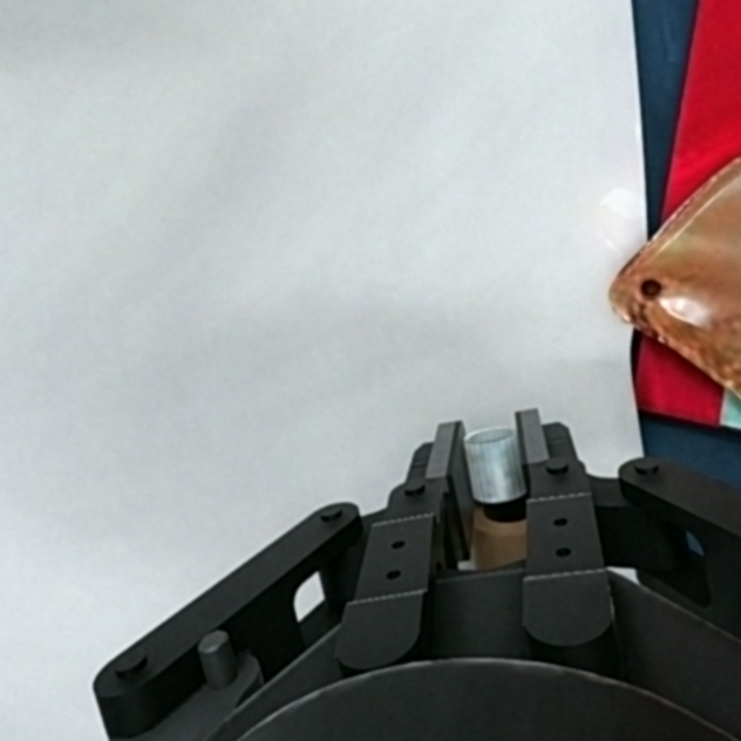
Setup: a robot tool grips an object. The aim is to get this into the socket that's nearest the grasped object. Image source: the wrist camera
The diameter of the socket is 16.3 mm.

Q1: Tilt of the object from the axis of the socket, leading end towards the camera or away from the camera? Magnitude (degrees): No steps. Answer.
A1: 7.9° towards

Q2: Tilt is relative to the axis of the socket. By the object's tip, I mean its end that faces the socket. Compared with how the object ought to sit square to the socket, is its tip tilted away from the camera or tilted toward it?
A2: Toward it

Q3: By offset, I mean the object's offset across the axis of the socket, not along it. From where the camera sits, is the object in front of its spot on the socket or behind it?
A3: behind
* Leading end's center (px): (501, 493)
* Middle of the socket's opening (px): (512, 506)
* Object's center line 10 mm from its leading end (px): (494, 457)
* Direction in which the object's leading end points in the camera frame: [0.18, 0.98, -0.01]
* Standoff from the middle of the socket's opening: 2.0 mm
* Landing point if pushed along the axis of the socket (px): (502, 499)
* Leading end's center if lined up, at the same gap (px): (511, 500)
